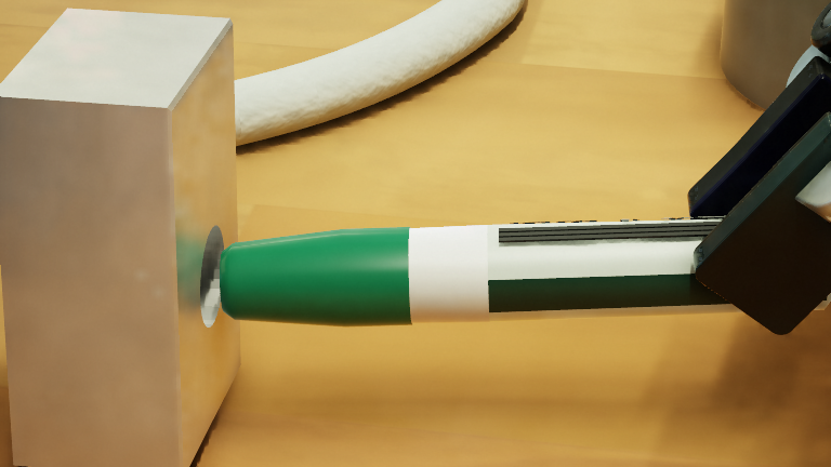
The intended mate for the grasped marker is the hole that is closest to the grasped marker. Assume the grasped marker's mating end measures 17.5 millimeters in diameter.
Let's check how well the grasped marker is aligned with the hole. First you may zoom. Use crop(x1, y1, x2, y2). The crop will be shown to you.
crop(140, 0, 590, 450)
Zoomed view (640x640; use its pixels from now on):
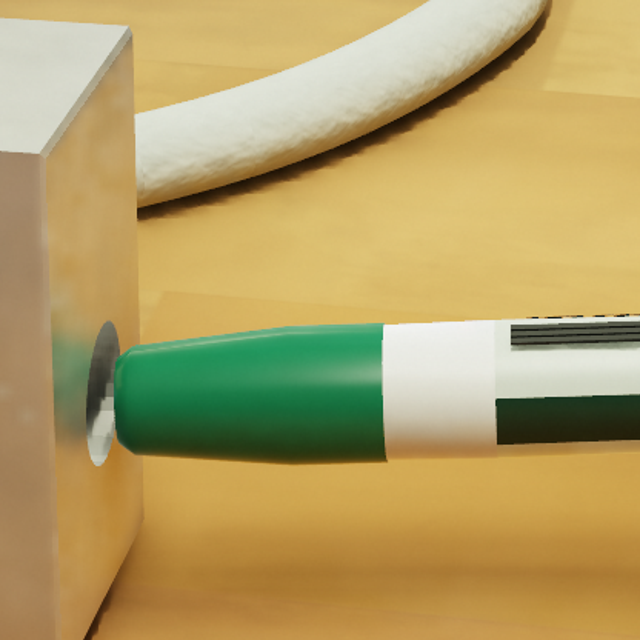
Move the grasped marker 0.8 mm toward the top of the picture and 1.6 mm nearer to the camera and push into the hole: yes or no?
No. Swing the grasped marker's back end 5.6° toward the bottom of the picture and 5.7° nearer to the camera, pivoting on its leading end. Then make that move, and push it straight in.
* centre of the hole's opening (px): [103, 393]
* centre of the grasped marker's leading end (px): [119, 400]
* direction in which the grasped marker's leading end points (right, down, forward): [-1.00, 0.02, 0.05]
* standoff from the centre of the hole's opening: 1.7 mm
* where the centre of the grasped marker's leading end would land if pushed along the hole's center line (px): [105, 399]
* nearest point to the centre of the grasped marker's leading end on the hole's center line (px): [116, 394]
